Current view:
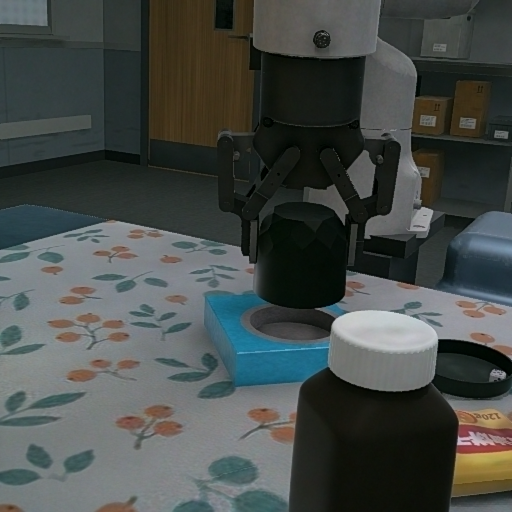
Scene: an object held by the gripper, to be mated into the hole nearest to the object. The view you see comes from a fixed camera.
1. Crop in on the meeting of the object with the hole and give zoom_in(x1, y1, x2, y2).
zoom_in(180, 170, 430, 420)
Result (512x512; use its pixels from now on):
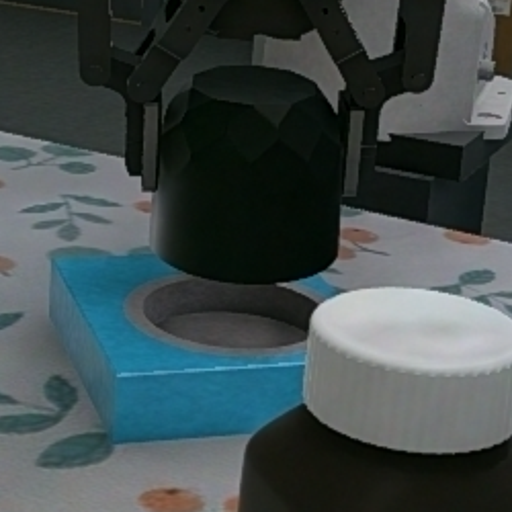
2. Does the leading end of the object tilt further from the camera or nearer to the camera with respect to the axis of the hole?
further
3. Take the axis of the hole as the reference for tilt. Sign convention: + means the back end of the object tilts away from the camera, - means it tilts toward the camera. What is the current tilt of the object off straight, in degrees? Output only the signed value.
-5.0
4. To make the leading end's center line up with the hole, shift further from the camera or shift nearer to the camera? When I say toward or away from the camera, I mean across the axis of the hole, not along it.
further
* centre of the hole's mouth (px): (234, 311)
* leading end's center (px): (243, 242)
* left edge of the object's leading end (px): (148, 236)
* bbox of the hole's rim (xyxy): [142, 277, 326, 348]
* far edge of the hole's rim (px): (236, 278)
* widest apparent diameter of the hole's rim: 185 px
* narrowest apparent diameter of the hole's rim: 69 px
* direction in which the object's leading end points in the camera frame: [-0.04, 0.93, 0.37]
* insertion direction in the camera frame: [-0.05, 0.95, 0.29]
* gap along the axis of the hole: 35.4 mm
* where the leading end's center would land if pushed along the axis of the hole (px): (237, 324)
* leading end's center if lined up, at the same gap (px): (240, 231)
